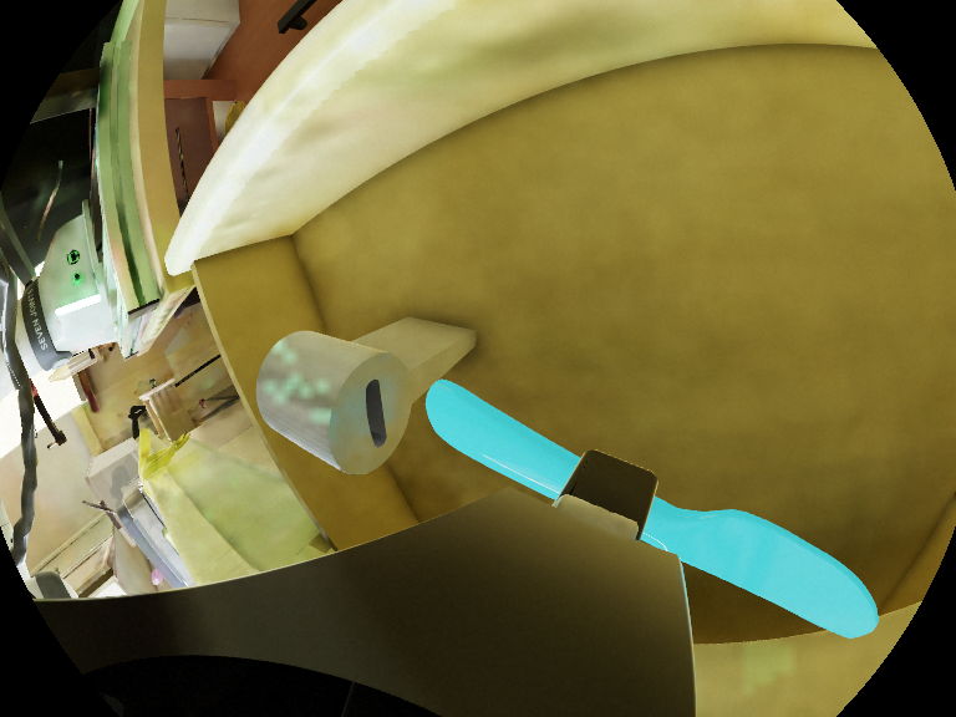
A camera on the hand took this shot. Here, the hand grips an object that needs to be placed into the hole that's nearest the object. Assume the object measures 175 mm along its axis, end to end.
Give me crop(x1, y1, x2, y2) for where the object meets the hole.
crop(290, 140, 660, 510)
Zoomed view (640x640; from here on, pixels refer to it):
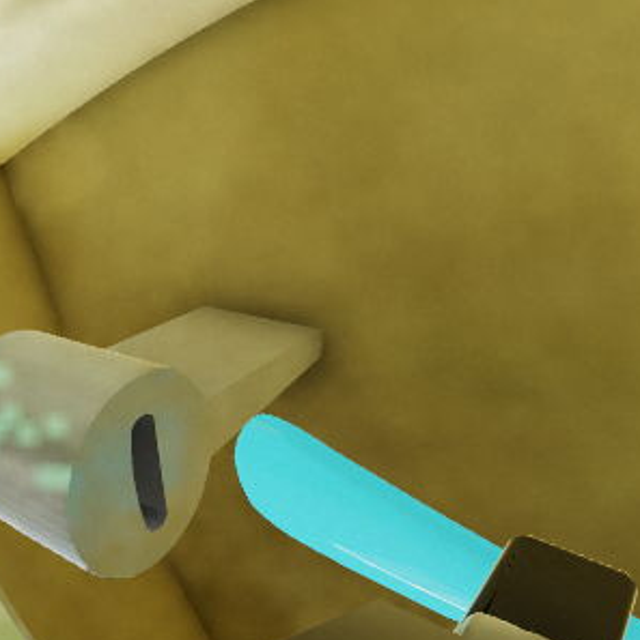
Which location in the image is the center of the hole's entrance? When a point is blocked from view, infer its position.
(148, 477)
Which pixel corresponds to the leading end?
(241, 453)
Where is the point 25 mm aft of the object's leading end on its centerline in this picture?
(326, 504)
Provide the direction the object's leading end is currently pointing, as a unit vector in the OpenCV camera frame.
[-0.74, -0.32, 0.59]
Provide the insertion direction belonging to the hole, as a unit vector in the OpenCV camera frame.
[-0.90, -0.22, 0.39]
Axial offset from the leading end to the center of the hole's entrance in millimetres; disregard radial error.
12 mm
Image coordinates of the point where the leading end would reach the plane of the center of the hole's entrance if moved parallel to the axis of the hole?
(198, 439)
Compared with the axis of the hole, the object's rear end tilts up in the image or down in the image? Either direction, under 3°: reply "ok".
Down
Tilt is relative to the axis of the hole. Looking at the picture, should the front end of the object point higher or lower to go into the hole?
lower
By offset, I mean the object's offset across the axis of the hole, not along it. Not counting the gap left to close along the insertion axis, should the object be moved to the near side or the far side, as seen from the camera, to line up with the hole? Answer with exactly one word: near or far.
near
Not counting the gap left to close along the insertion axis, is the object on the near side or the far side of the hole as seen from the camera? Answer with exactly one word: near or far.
far
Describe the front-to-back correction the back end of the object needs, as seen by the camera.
Leaning away from the camera
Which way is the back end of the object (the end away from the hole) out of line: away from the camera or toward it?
Toward it
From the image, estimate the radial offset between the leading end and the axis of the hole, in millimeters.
18
